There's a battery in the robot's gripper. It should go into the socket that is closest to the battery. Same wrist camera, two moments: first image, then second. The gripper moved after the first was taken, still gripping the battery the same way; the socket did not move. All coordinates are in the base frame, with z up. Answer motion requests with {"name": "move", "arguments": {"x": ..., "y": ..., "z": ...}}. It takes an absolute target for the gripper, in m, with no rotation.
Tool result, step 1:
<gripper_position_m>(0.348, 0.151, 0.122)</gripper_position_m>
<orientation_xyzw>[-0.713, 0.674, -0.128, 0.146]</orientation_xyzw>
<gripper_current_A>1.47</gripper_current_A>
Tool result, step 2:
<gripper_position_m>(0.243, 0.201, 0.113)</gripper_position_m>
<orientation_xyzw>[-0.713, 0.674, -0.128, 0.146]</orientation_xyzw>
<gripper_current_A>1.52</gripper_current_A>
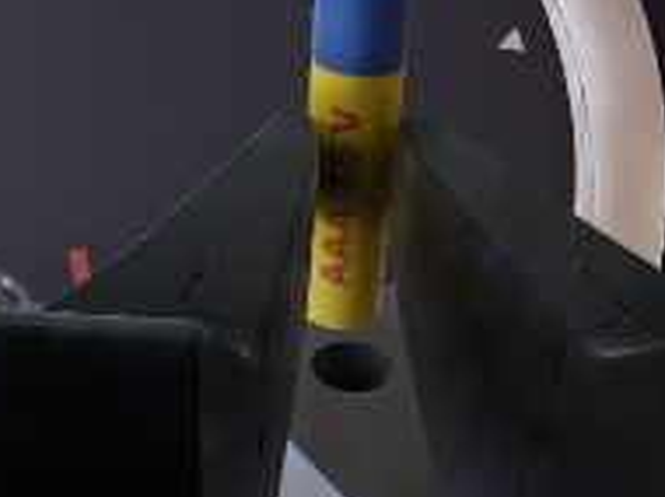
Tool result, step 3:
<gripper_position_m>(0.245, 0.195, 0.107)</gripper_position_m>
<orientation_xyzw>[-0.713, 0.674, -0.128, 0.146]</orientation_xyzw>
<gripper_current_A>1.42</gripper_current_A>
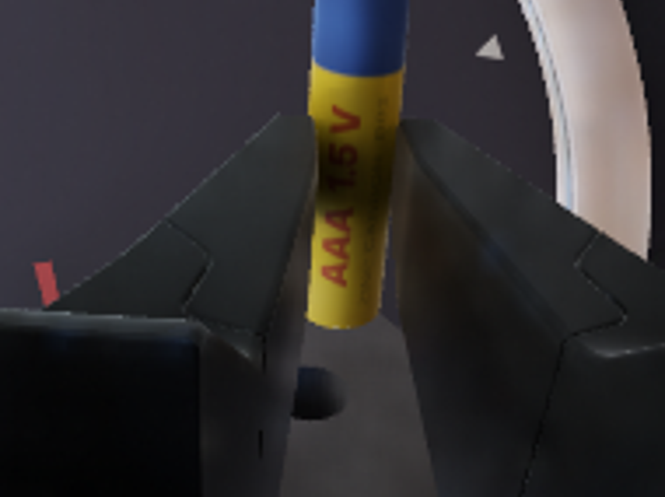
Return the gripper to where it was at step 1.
{"name": "move", "arguments": {"x": 0.348, "y": 0.151, "z": 0.122}}
